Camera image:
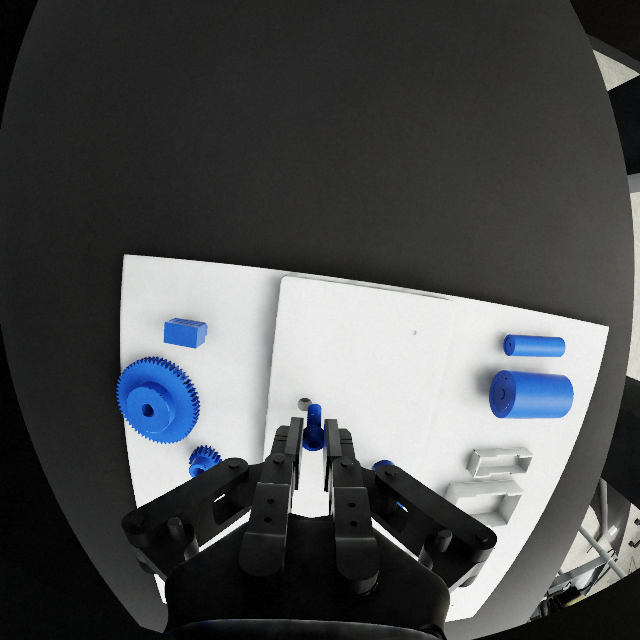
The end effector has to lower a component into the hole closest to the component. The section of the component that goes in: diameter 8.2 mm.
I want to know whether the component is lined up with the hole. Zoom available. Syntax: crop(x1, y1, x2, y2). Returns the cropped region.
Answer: crop(270, 380, 370, 480)
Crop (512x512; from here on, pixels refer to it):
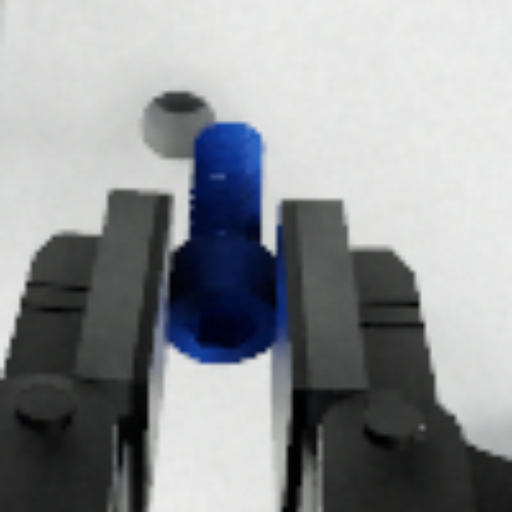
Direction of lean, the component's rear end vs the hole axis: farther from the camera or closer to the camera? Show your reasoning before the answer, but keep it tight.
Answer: If it were straight, the component would be seen about 25° from end-on
It's seen about 43° from end-on
Its rear end leans 43 - 25 = 18° farther from the camera, so its leading end points closer to the camera
=> farther
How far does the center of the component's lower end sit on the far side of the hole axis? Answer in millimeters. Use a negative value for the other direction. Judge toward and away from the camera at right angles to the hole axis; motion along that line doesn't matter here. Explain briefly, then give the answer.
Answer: Leading end at (228, 145), hole at (178, 126)
Gap along the axis ≈ 4.7 mm
Pushed straight in, it lands at (229, 128)
Its miss has a component of 0.5 px farther from the camera
Scale that way ≈ 7.6 px/mm
Offset = 0.5 / 7.6 = 0.1 mm
=> +0.1
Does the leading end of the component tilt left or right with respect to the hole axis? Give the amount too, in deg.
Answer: 1 deg right
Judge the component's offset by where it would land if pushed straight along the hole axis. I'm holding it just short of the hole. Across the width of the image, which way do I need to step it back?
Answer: To the left.
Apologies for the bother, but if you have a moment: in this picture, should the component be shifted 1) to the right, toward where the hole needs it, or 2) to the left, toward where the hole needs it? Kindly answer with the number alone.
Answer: 2
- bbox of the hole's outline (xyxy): [140, 91, 215, 160]
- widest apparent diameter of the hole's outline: 76 px
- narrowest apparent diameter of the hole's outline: 68 px
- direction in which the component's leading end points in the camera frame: [0.02, -0.47, 0.88]
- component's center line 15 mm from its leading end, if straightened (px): (229, 202)
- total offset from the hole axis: 6.0 mm
